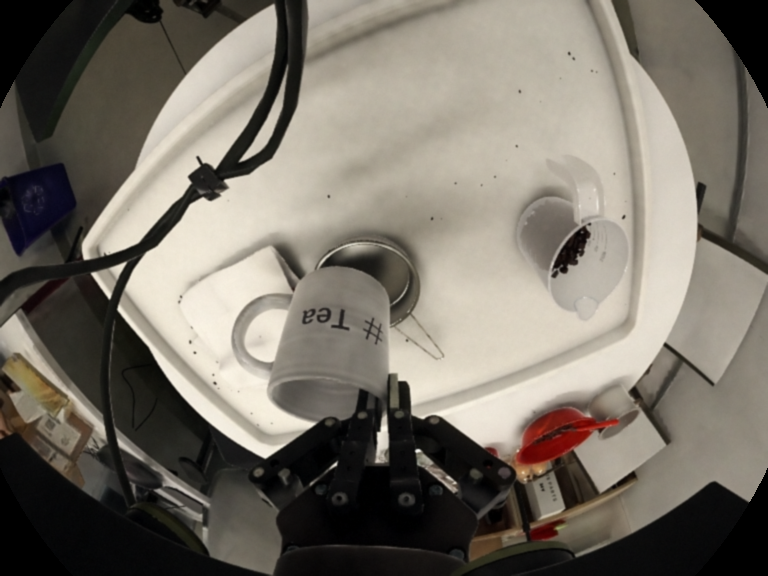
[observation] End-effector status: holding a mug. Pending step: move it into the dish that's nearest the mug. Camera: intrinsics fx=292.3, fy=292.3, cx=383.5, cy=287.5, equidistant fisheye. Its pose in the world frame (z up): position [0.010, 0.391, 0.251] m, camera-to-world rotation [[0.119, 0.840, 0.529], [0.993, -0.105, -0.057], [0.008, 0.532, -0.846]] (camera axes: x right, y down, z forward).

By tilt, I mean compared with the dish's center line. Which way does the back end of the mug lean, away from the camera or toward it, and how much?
Away from the camera, 12 degrees.

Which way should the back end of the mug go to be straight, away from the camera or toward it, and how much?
Toward the camera, 12 degrees.

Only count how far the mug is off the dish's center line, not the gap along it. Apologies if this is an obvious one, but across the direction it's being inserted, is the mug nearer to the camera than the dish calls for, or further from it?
further

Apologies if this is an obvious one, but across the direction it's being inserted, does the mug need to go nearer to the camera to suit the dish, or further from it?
nearer

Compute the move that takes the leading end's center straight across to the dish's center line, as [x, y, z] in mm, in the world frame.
[1.8, 19.7, 0.0]

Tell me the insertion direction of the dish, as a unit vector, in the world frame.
[0.00, 0.00, -1.00]

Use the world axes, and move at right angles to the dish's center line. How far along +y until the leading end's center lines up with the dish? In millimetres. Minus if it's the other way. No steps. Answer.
19.7

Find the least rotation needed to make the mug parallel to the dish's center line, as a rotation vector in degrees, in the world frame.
[-3, -12, 0]

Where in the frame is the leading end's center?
(341, 302)

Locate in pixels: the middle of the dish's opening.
(365, 291)

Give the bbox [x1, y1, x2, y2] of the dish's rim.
[315, 245, 414, 329]

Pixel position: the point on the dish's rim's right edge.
(414, 298)

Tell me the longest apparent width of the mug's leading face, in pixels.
95 px

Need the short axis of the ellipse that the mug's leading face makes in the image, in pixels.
65 px

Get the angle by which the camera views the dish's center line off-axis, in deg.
33°

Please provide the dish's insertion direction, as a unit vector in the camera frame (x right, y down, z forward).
[-0.01, -0.53, 0.85]

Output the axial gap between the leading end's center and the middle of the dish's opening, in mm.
16.2 mm

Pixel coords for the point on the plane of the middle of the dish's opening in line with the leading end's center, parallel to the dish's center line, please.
(343, 291)
